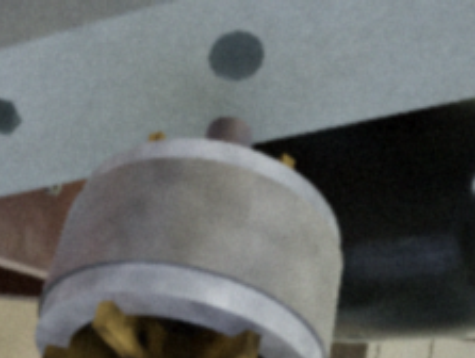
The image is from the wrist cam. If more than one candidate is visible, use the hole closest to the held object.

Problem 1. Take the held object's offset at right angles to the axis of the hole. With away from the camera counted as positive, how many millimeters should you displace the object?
4.7 mm
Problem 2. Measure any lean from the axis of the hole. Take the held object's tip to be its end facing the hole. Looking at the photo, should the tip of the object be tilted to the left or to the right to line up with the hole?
To the left.
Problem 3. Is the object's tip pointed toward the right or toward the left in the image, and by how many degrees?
Toward the right, 11°
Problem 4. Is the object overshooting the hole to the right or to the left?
left
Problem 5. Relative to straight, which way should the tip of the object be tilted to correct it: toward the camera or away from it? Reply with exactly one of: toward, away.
away
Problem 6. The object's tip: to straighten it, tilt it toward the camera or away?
Away, by 4°.
